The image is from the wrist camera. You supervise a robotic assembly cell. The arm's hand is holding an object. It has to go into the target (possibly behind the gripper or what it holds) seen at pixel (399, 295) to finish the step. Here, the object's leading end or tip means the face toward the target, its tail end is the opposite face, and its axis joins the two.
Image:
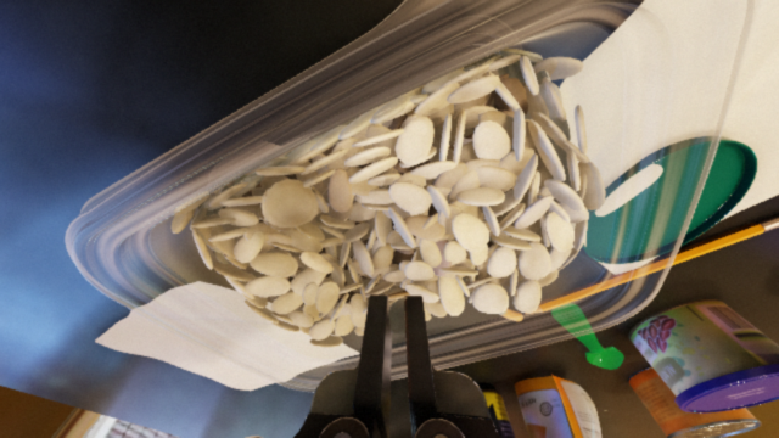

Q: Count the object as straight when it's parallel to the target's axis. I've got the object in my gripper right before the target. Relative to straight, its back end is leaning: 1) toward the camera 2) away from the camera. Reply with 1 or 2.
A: 1
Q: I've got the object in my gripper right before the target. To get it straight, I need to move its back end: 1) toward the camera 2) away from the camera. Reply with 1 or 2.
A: 2
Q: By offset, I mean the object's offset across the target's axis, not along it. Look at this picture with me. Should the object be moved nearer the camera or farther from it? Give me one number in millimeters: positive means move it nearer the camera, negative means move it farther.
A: +9 mm
